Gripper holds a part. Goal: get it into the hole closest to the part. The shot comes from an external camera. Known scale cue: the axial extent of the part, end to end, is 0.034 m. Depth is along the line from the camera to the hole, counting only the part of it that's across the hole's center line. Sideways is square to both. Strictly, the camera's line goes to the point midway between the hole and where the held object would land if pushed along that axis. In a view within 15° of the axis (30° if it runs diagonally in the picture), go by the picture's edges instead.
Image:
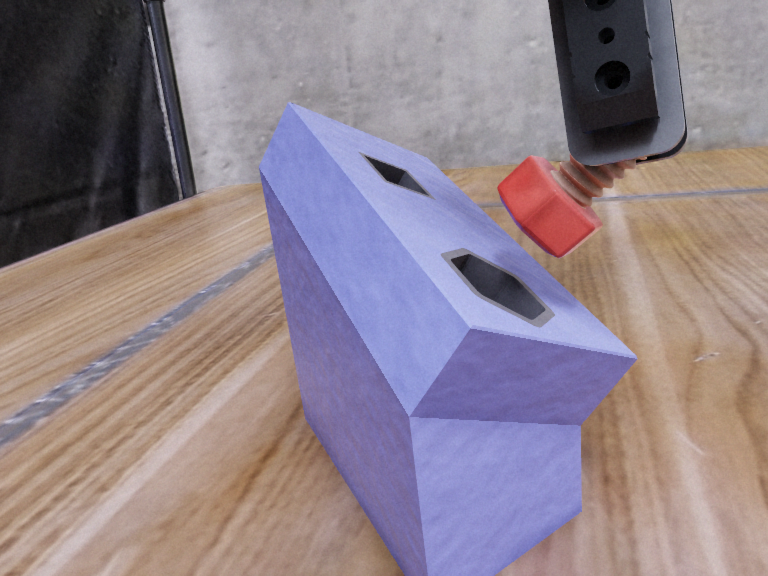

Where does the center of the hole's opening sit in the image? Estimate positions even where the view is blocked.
(498, 284)
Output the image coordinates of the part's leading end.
(529, 224)
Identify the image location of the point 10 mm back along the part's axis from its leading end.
(561, 196)
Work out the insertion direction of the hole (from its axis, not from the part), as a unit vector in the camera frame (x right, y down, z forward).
[-0.47, 0.79, 0.39]
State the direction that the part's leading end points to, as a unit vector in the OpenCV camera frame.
[-0.65, 0.62, 0.45]
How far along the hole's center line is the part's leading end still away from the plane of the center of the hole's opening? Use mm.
14 mm
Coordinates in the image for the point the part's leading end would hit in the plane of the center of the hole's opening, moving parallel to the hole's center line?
(497, 271)
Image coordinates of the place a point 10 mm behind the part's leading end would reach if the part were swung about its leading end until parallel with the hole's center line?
(553, 189)
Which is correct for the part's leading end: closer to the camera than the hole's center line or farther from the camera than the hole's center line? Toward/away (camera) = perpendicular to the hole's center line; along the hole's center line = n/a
farther
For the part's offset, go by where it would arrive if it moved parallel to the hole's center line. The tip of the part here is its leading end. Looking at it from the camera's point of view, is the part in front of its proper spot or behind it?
behind
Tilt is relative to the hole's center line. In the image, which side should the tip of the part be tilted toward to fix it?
Right
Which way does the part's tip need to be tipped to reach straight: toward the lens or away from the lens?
Toward the lens, by 2.4°.
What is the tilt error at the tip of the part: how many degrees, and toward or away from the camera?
2.4° away from the camera
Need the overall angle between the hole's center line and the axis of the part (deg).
14.5
